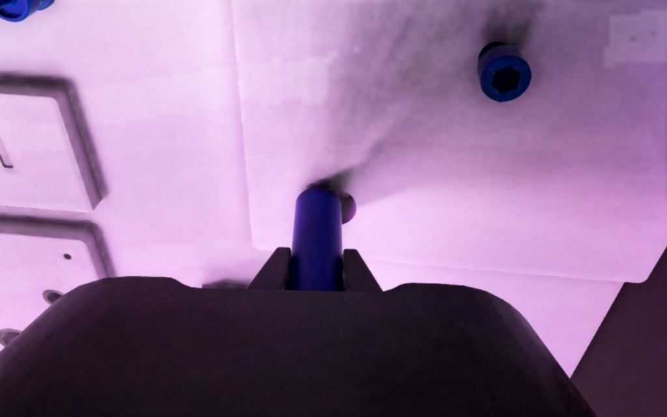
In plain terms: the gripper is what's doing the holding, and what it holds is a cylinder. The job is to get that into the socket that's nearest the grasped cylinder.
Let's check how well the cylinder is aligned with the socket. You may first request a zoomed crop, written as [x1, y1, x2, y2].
[200, 120, 390, 310]
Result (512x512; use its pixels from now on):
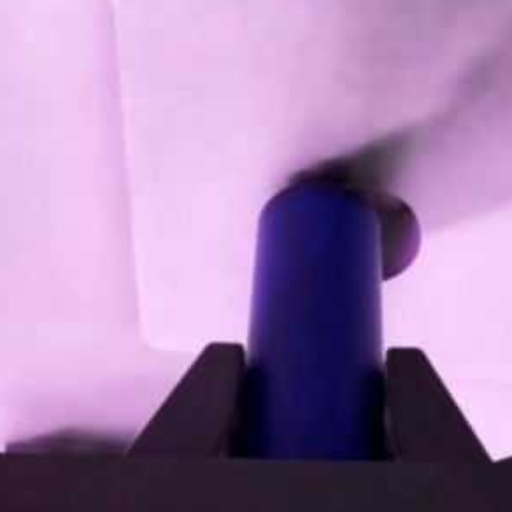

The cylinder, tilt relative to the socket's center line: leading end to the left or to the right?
Left

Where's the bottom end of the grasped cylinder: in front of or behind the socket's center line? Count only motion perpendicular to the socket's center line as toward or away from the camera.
In front
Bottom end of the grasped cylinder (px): (318, 228)
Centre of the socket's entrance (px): (357, 235)
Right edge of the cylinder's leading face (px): (379, 235)
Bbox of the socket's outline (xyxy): [295, 184, 421, 284]
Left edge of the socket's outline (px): (295, 225)
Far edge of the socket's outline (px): (349, 283)
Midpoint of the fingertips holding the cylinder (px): (306, 378)
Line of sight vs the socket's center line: 38°
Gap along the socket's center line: 2.1 mm
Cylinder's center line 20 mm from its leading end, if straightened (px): (299, 331)
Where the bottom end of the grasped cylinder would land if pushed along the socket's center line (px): (320, 219)
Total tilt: 5°
